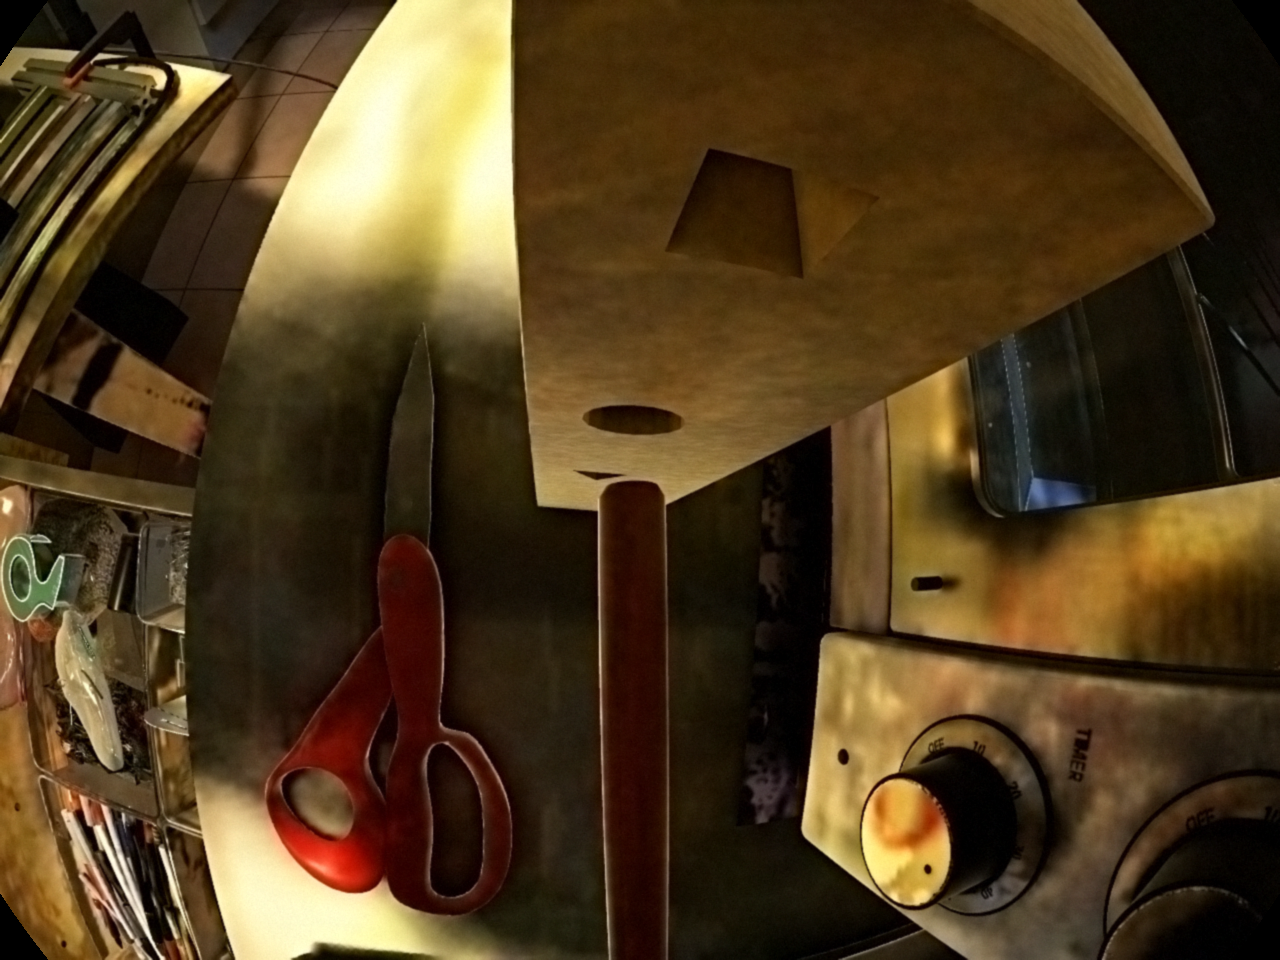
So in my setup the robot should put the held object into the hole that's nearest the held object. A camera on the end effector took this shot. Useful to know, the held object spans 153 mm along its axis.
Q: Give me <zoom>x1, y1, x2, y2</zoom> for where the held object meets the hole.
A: <zoom>440, 360, 850, 770</zoom>
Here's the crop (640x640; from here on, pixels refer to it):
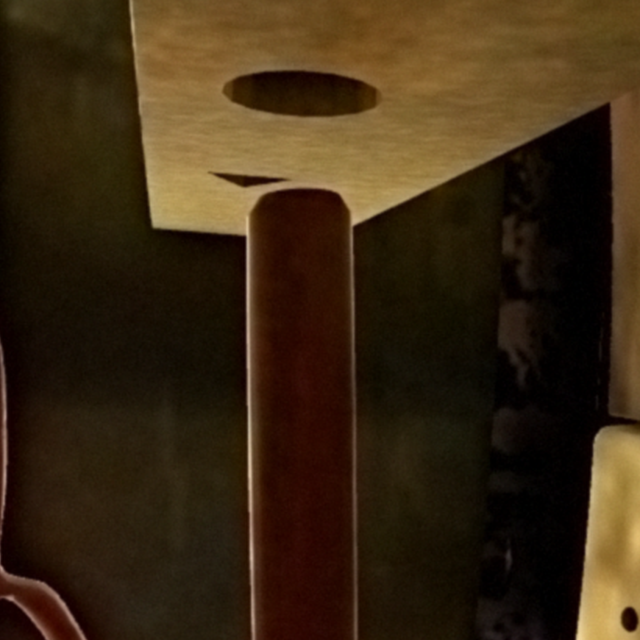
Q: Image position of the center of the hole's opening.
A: x=302, y=95
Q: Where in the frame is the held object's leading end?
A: x=299, y=195
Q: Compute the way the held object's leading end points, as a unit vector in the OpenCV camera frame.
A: [-0.01, -0.98, 0.19]
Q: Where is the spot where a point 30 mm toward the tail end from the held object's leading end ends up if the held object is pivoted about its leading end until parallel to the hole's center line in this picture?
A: x=280, y=547
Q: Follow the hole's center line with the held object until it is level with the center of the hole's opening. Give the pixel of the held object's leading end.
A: x=303, y=125
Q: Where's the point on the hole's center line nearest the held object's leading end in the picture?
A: x=297, y=176
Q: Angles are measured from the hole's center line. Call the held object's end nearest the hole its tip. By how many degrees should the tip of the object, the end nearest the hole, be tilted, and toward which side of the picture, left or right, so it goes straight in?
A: 4° to the right
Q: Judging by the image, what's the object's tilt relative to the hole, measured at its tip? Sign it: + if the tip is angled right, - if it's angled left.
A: -4°
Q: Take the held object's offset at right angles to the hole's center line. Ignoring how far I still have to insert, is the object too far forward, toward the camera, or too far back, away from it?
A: It's too far back.
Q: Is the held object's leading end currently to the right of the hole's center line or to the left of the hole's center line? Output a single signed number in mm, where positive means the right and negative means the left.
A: 0
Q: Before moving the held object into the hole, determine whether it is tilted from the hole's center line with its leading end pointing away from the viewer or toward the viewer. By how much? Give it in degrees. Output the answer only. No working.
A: away, 1°
